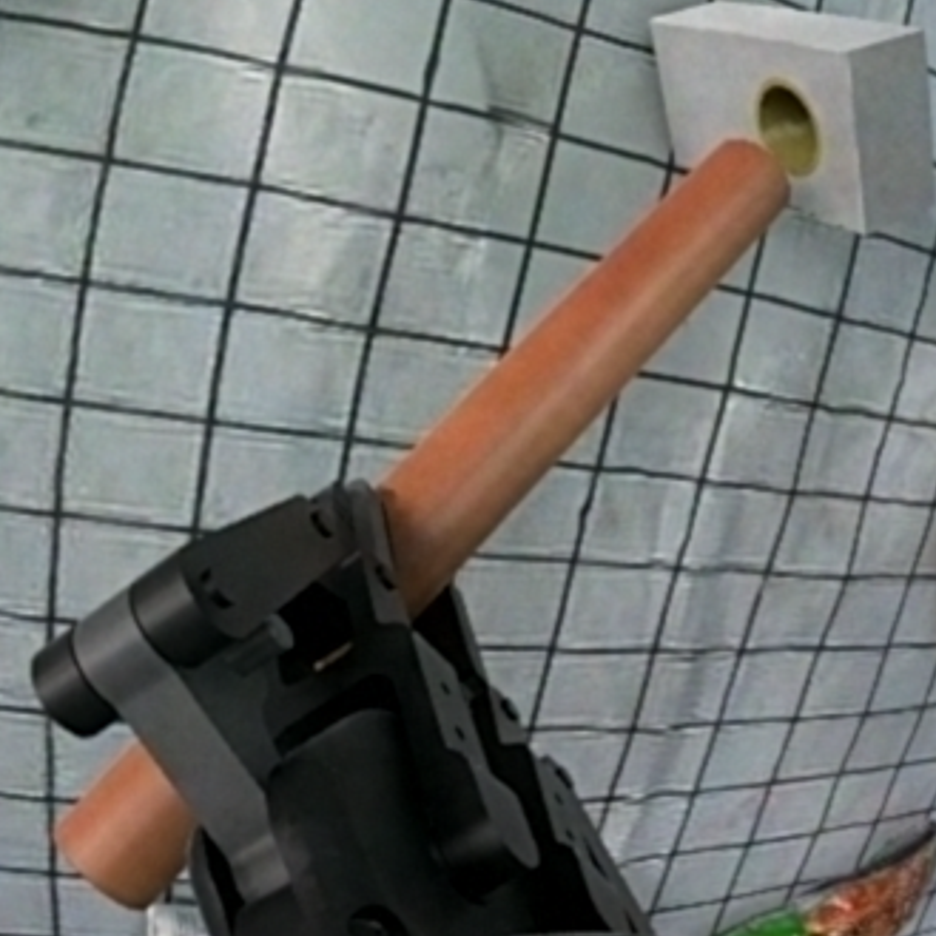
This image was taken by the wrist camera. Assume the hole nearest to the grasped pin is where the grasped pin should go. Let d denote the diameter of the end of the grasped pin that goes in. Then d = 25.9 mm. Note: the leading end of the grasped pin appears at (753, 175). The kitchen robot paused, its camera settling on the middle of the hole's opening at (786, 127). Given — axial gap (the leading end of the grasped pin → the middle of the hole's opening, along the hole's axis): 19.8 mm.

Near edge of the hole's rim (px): (811, 118)
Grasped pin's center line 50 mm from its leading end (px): (650, 283)
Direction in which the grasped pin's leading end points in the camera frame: [0.62, -0.68, 0.39]
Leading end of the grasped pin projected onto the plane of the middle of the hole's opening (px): (806, 155)
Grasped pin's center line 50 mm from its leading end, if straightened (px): (601, 233)
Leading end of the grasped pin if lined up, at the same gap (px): (733, 146)
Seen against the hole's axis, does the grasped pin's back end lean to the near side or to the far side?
Near side
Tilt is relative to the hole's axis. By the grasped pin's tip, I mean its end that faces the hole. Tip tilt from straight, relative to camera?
12° away from the camera.
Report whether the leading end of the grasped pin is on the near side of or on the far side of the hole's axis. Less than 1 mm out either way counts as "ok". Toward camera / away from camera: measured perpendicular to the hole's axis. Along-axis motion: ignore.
Near side
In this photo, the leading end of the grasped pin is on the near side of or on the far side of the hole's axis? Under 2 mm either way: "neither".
Near side
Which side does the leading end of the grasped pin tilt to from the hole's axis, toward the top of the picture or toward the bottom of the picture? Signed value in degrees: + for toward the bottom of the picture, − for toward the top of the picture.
-19
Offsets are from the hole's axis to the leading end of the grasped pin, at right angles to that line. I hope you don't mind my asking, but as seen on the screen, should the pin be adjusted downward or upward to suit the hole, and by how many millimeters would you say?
Upward, 10 mm
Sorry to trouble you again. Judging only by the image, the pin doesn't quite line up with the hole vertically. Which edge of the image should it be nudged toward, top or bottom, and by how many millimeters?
Top, 10 mm
